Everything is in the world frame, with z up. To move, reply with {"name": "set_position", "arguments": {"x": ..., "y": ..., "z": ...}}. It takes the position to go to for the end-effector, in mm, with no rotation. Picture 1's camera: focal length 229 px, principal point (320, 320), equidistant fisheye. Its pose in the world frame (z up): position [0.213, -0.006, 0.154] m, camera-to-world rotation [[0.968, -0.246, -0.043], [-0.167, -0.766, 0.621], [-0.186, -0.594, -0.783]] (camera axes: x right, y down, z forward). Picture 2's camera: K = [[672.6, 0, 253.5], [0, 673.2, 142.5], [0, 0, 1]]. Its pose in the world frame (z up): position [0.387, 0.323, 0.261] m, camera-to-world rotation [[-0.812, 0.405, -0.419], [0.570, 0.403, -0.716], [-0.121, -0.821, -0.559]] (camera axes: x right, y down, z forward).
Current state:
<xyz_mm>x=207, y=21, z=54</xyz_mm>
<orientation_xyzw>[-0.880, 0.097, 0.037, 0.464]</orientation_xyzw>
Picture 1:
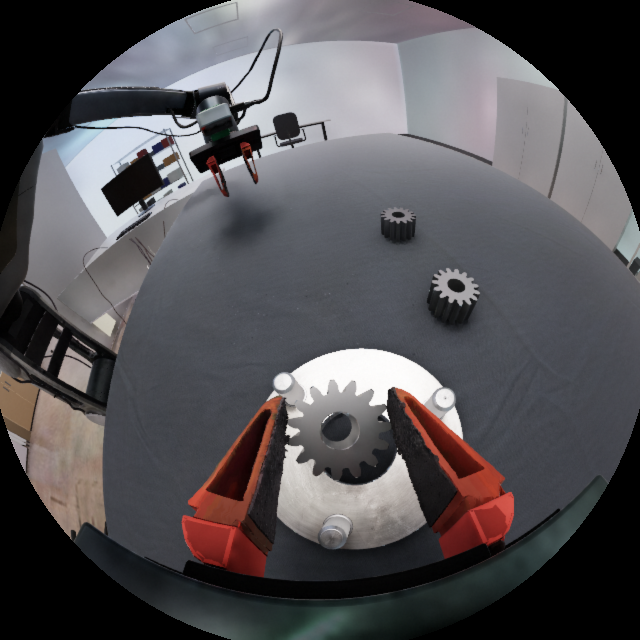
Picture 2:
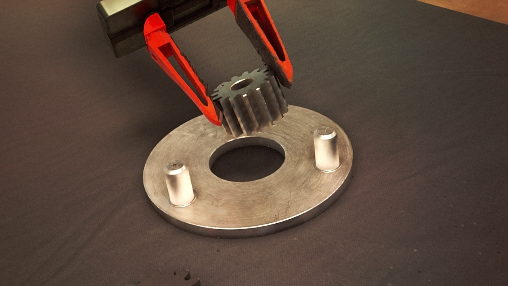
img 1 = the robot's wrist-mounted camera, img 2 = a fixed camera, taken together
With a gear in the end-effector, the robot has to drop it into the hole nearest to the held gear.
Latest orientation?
[-0.880, 0.097, 0.037, 0.464]
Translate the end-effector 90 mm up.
{"name": "set_position", "arguments": {"x": 207, "y": 21, "z": 144}}
